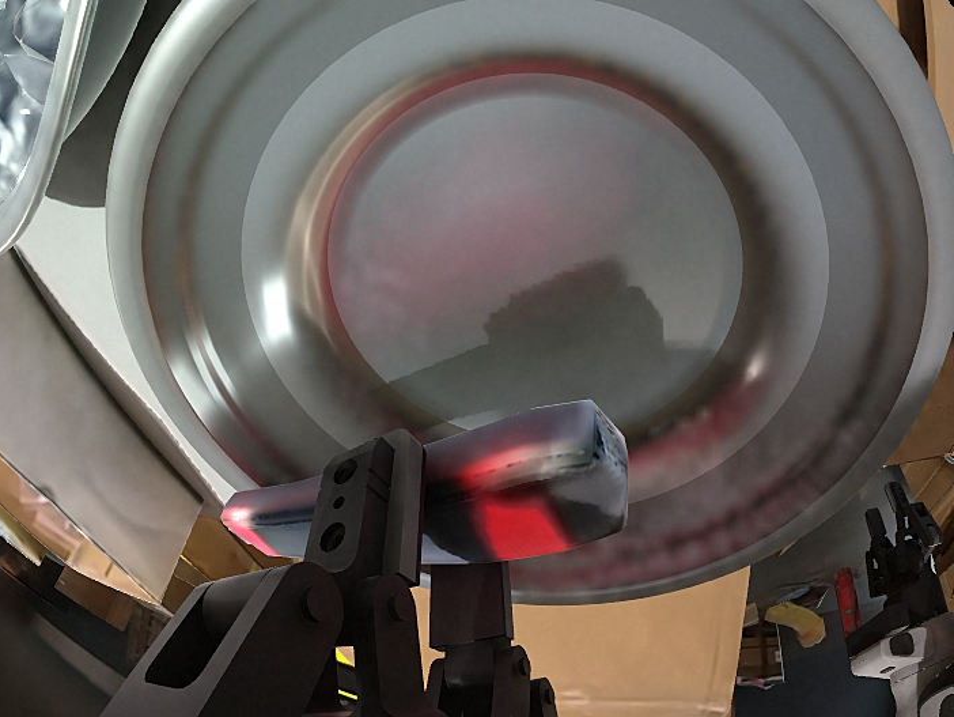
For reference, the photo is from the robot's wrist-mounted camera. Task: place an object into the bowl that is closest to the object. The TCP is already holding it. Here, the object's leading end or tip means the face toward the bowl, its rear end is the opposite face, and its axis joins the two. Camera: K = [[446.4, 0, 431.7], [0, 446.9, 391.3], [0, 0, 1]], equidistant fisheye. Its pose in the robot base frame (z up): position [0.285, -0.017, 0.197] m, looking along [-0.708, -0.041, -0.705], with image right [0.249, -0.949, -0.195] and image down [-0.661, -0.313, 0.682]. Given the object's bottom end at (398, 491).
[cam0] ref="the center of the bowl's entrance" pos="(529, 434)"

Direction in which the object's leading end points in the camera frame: [0.22, -0.68, 0.70]
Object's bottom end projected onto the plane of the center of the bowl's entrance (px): (403, 471)
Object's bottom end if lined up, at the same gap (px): (527, 457)
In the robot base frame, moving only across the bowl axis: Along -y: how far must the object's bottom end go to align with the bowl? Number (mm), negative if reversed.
27
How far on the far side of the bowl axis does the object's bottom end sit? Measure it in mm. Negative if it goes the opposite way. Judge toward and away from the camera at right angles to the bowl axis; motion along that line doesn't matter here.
28
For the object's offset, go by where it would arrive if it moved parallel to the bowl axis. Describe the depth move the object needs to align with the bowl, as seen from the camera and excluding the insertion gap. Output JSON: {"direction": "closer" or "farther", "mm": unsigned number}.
{"direction": "closer", "mm": 28}
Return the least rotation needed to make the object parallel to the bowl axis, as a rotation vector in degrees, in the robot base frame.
[1, 0, 0]
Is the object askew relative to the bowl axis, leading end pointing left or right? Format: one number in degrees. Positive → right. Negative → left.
1
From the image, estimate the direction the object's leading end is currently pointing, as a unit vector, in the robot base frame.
[0.00, -0.02, -1.00]
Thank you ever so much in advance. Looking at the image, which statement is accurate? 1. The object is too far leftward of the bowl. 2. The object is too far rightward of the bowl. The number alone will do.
1
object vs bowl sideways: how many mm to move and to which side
33 mm, right
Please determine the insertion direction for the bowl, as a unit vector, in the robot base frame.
[0.00, 0.00, -1.00]
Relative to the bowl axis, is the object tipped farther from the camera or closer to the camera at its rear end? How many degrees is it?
0°
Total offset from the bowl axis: 43 mm
